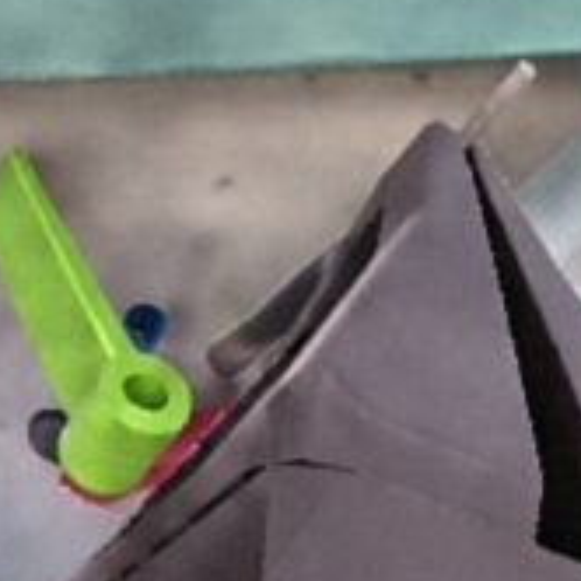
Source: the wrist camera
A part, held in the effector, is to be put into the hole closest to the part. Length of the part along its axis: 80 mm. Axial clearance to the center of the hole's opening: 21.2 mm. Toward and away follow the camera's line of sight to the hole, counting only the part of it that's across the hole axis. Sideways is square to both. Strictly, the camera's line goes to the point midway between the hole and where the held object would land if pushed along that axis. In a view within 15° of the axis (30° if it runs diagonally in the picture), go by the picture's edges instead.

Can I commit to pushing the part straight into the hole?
Not yet. Swing the part's rear end 11 degrees left and 4 degrees to the far side, pivoting on its leading end. Shift the part 8.1 mm left and 1.6 mm to the far side. Then push it straight in.
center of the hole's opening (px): (145, 392)
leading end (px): (225, 360)
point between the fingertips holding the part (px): (431, 158)
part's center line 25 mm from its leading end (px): (312, 297)
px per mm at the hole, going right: 5.4
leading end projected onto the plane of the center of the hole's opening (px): (177, 423)
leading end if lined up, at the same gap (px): (190, 328)
